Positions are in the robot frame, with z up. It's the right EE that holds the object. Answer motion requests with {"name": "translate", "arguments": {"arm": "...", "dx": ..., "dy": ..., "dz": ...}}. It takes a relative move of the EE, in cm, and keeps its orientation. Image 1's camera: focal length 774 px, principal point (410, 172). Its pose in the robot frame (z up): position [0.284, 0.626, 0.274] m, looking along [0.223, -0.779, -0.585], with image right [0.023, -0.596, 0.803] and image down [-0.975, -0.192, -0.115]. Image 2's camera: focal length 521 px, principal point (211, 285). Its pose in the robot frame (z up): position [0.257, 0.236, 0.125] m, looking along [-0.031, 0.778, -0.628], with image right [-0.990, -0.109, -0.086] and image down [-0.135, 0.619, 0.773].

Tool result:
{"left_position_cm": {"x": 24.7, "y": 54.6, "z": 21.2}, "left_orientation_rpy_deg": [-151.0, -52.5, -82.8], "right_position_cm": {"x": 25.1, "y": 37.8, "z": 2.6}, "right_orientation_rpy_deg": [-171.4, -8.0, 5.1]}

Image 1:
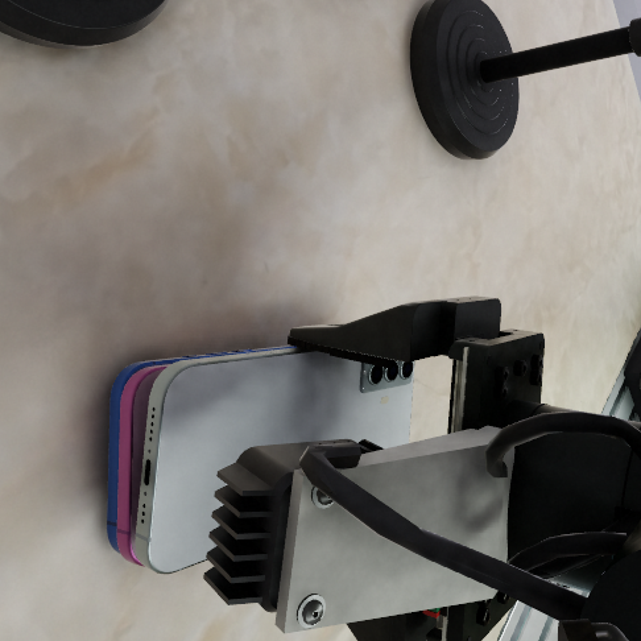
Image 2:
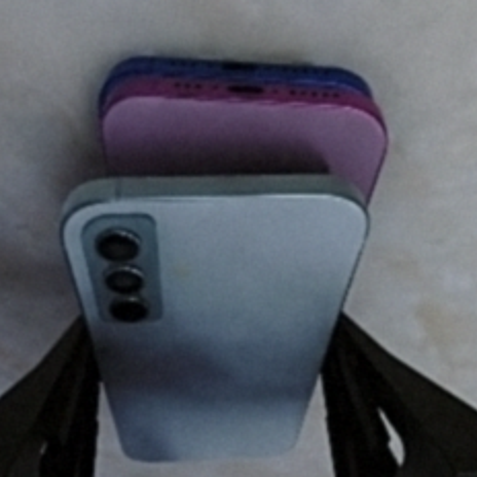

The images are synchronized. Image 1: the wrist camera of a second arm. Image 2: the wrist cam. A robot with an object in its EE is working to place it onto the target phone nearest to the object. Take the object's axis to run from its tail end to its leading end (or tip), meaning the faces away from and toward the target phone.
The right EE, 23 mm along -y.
{"name": "translate", "arguments": {"arm": "right", "dx": 0.0, "dy": -2.3, "dz": 0.0}}
